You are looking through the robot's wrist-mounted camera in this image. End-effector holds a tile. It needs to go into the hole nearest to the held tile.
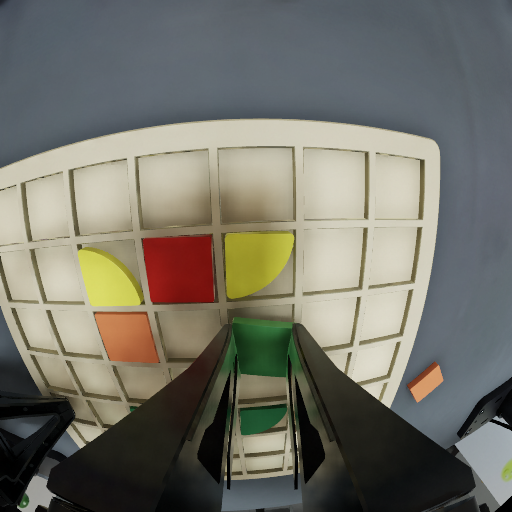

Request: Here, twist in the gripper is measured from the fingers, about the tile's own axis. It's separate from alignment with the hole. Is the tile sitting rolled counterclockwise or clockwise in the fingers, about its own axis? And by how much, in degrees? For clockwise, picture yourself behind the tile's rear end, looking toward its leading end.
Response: clockwise, 7°

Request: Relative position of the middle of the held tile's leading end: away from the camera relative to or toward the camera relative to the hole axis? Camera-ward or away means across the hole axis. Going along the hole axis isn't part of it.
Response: away

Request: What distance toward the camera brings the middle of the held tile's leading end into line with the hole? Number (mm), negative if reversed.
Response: +3.2

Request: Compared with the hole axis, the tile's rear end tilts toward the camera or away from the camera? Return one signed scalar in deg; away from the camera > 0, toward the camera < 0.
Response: -2

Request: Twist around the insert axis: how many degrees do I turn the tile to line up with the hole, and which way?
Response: 8°, counterclockwise

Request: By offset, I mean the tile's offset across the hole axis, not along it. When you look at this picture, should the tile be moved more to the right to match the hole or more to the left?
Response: right

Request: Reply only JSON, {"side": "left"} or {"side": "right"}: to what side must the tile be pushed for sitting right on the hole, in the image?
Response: {"side": "right"}

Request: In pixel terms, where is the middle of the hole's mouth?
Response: [262, 334]

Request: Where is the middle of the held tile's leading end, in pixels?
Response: [262, 345]

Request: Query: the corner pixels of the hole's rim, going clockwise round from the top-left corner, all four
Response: [227, 308], [294, 303], [292, 356], [232, 361]

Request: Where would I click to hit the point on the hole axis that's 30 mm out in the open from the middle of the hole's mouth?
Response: [272, 385]

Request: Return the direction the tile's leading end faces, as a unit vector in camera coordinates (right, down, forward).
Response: [0.02, -0.26, 0.96]

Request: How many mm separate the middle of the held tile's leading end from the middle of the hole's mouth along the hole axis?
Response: 3.3 mm

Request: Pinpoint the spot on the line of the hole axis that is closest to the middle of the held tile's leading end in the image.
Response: [263, 339]

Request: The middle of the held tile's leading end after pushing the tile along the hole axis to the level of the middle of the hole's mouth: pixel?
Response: [261, 341]
